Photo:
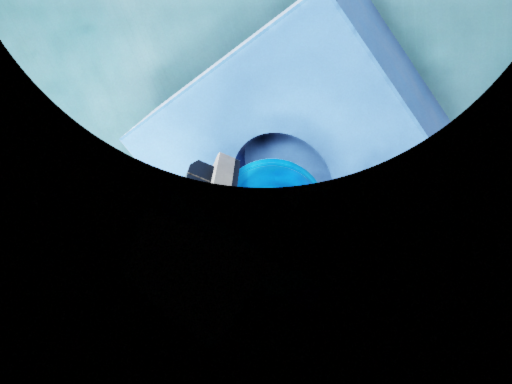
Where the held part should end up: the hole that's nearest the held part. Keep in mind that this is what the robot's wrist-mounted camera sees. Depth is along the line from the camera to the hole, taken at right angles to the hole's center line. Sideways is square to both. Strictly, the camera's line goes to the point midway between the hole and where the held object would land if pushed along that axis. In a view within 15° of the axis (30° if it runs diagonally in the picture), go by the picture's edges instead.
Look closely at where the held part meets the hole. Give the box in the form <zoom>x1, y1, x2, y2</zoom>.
<zoom>180, 80, 390, 290</zoom>
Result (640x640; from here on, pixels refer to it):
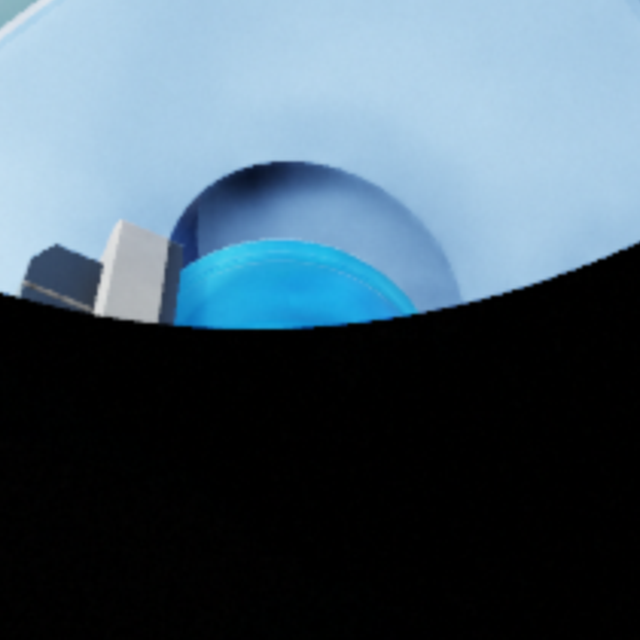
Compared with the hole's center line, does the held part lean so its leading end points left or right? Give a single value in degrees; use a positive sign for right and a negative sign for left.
-15
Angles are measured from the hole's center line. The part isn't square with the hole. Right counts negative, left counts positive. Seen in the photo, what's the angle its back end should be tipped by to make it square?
15°
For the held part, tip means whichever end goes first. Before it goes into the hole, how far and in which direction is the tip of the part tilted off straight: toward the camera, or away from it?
11° away from the camera
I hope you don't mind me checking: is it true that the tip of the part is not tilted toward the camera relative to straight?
Yes
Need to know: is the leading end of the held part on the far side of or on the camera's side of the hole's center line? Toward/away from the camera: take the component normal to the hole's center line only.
Far side
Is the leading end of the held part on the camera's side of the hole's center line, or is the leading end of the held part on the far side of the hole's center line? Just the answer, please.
Far side
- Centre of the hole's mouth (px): [310, 305]
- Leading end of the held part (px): [281, 378]
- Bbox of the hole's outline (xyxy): [163, 161, 463, 438]
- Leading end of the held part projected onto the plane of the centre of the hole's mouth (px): [310, 328]
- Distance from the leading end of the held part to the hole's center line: 2.9 mm
